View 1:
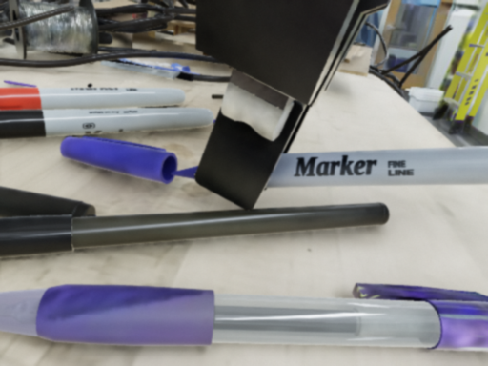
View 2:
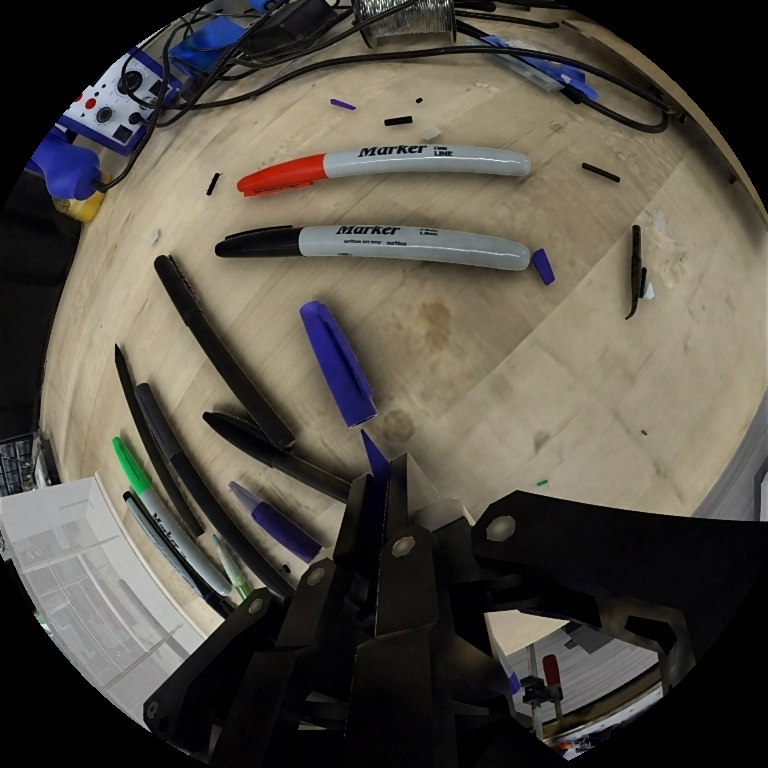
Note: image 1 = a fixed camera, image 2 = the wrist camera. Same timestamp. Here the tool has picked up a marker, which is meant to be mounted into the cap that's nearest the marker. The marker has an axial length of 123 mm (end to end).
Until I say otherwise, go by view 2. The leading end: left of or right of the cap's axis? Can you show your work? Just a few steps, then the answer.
Leading end at (361, 429), cap at (363, 421)
Gap along the axis ≈ 2.3 mm
Pushed straight in, it lands at (358, 423)
Its miss has a component of 5.1 px left
Scale that way ≈ 2.86 px/mm
Offset = 5.1 / 2.86 = 1.8 mm
=> Left
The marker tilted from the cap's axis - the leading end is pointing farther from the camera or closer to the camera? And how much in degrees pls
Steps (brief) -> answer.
If it were straight, the marker would be seen about 87° from end-on
It's seen about 76° from end-on
Its back end leans 87 - 76 = 11° closer to the camera, so its leading end points farther from the camera
=> Farther, 11 deg
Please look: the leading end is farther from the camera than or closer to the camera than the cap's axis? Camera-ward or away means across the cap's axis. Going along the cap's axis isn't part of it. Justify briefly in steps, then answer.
View 2: leading end at (361, 429), cap at (363, 421)
View 1: leading end at (171, 173), cap at (169, 168)
Let g be the gap along the axis, d the offset away from view 2's camera, and s the offset to the right in view 2
s ≈ -1.8 mm
In view 2 it looks 2.4 mm out along the axis: 1.0 g + 0.07 d = 2.4
In view 1 it looks 1.8 mm across the axis (down is positive): 0.99 d - 0.11 s = 1.8
Solving: g = 2.3 mm, d = 1.6 mm
=> Farther
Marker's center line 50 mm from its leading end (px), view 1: (309, 169)
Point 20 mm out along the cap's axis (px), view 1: (218, 178)
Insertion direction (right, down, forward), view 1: [-0.92, -0.19, 0.33]
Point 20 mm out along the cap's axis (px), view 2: (389, 472)
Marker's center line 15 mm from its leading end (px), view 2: (380, 467)
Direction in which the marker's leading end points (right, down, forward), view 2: [-0.46, -0.82, 0.35]
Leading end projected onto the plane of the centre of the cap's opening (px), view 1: (166, 172)
